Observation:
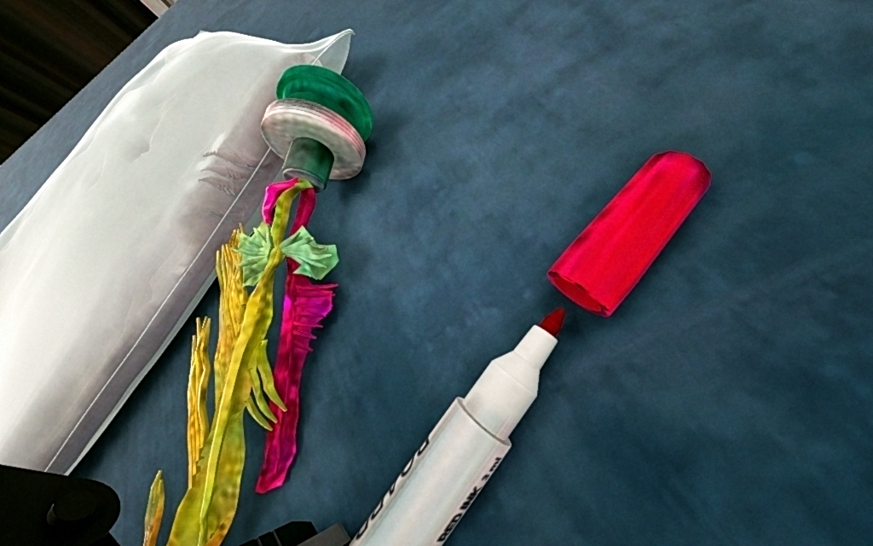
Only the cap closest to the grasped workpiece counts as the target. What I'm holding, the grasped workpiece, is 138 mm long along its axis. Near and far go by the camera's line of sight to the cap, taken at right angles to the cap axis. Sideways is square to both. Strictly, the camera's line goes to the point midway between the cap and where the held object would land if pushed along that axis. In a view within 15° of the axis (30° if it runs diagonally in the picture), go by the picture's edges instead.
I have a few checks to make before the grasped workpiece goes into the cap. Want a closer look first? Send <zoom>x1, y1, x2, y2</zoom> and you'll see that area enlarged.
<zoom>460, 250, 640, 430</zoom>
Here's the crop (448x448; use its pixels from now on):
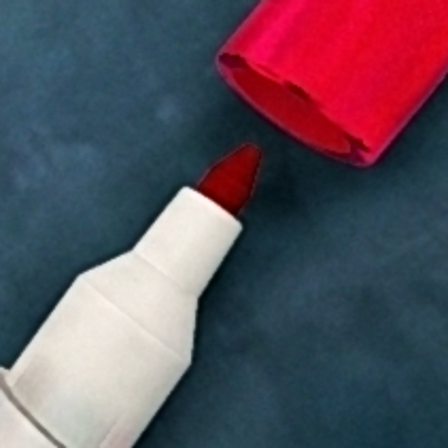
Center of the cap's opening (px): (288, 110)
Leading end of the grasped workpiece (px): (254, 148)
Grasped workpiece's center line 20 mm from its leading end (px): (133, 317)
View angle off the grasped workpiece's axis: 78 degrees
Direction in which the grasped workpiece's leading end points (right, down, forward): [0.61, -0.79, 0.08]
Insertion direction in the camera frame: [0.65, -0.76, 0.02]
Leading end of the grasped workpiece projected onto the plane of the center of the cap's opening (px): (287, 108)
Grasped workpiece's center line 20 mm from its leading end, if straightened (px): (121, 307)

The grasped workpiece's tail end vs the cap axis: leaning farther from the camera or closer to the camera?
Closer

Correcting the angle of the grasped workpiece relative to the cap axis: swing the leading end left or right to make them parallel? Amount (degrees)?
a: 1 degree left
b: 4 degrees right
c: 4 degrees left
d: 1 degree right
b

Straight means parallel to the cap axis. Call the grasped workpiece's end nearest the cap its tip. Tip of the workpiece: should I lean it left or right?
Right.
